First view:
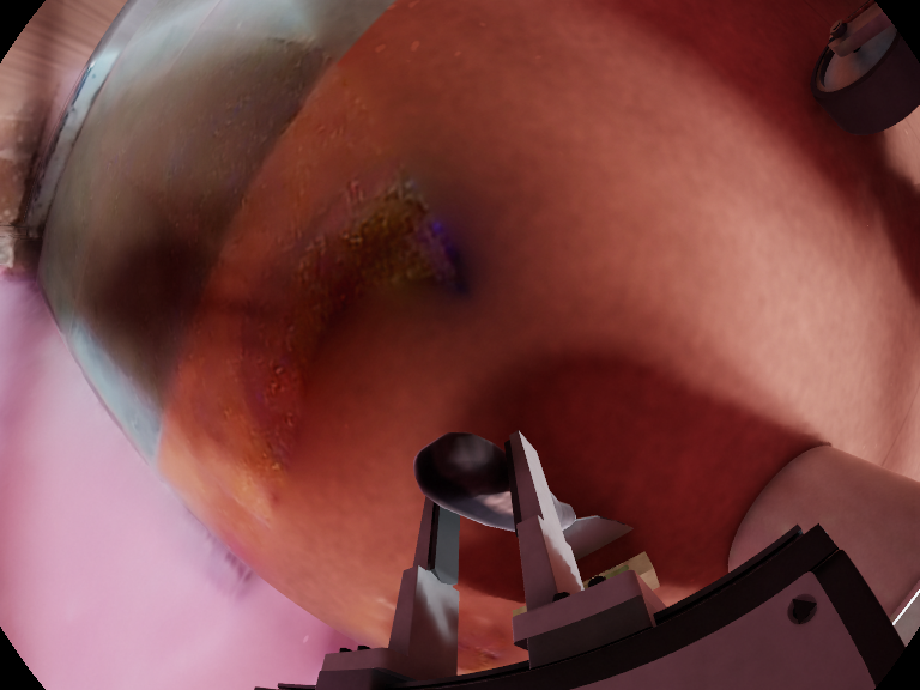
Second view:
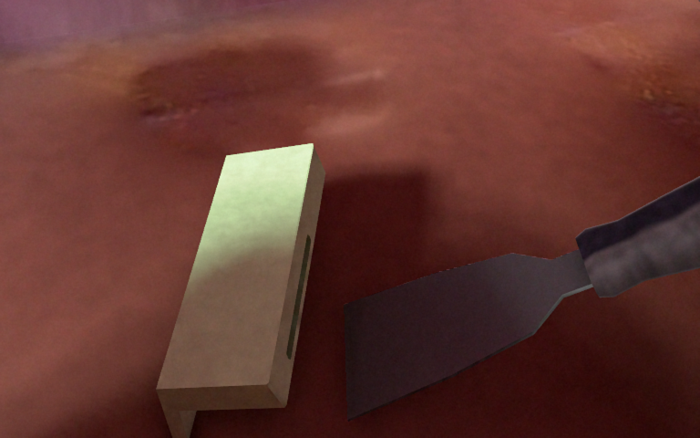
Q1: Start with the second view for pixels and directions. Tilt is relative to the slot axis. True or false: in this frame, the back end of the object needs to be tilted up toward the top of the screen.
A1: False

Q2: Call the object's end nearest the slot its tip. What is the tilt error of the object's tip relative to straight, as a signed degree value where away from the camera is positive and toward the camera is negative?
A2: +9°

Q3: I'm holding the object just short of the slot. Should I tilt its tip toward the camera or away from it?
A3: Toward the camera.

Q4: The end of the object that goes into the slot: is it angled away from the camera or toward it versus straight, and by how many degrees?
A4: Away from the camera, 9°

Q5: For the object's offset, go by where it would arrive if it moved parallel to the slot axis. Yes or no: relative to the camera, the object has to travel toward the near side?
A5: Yes

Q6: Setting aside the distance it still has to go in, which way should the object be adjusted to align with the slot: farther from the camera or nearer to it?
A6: Nearer

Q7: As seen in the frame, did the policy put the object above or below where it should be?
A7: Below

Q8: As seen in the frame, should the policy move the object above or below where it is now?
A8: Above
